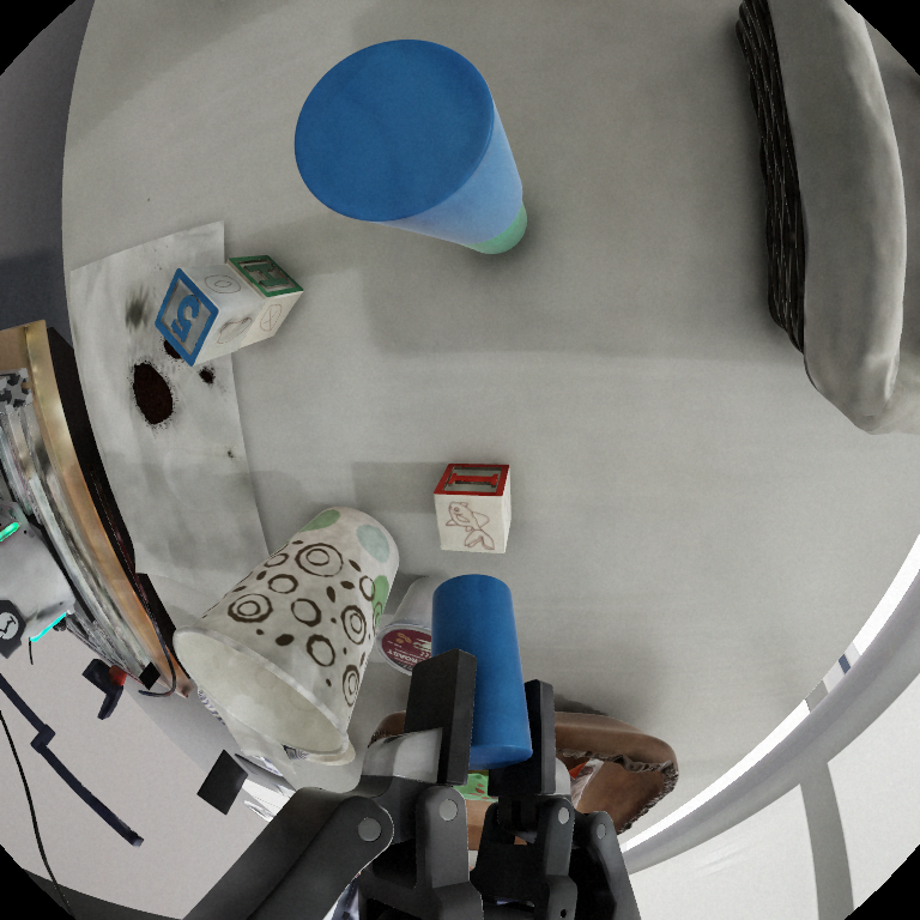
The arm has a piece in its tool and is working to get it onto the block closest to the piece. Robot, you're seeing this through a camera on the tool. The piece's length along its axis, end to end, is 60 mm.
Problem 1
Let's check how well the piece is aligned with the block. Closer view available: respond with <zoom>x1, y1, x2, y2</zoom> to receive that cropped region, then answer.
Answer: <zoom>230, 440, 640, 850</zoom>
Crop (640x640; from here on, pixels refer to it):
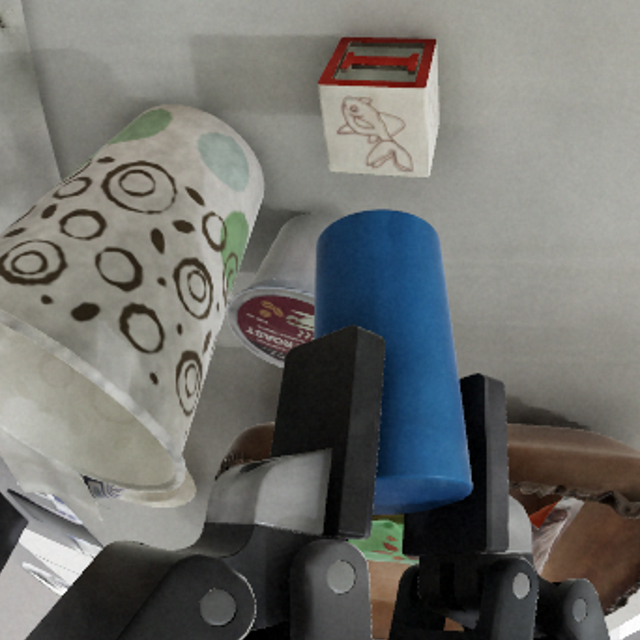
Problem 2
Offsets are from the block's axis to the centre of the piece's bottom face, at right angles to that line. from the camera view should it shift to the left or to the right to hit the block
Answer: to the left
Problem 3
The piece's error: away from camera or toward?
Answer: Away from the camera.
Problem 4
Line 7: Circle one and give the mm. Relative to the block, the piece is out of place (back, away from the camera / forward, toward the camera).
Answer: Back, away from the camera, 3.4 mm
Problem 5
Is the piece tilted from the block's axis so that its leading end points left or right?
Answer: Left
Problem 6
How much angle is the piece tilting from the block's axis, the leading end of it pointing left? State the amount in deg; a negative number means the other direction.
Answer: 14
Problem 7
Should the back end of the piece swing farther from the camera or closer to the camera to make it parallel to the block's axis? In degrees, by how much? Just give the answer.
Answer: Closer, 5°
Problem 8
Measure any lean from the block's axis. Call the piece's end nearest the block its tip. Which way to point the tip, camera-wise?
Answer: Away from the camera.
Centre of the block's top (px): (374, 133)
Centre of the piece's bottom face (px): (378, 247)
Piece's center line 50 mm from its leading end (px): (388, 450)
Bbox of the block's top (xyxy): [316, 84, 429, 178]
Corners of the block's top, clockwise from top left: (316, 84), (426, 88), (429, 178), (328, 172)
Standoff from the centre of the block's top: 38.8 mm
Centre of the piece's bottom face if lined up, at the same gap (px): (343, 227)
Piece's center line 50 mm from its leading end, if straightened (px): (327, 432)
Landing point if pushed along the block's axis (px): (403, 151)
